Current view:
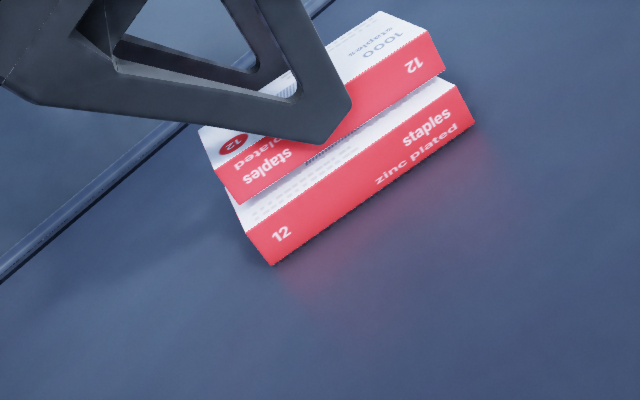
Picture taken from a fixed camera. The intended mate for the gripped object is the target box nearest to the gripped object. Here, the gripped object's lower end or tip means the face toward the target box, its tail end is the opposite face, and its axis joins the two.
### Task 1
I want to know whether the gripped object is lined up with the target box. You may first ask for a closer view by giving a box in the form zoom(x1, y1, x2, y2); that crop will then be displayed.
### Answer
zoom(180, 0, 570, 390)
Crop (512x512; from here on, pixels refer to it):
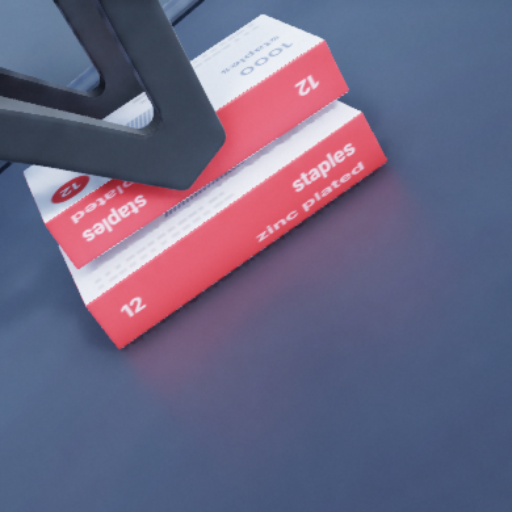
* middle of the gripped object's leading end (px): (190, 156)
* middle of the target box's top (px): (198, 182)
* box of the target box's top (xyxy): [54, 78, 364, 305]
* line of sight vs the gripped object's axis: 67.8 deg
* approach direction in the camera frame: [0.50, 0.75, 0.44]
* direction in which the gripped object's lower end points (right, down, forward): [0.48, 0.75, 0.46]
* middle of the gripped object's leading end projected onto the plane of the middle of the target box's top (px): (195, 165)
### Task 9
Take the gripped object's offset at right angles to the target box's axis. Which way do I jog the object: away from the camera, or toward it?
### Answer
toward
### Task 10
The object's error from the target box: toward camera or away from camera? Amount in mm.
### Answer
Away from camera, 9.2 mm.
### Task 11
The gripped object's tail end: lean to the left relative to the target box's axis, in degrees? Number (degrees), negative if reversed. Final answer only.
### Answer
-1.1
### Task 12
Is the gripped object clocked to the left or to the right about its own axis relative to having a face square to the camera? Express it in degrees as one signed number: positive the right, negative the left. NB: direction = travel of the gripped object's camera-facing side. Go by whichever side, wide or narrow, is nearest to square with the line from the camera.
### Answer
5.5
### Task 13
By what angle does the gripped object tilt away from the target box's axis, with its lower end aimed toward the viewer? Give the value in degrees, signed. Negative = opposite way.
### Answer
-1.3
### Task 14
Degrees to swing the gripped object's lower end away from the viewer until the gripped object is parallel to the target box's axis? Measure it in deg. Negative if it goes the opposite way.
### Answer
-1.3
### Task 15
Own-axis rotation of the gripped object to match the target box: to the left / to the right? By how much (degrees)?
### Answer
0.7 deg right
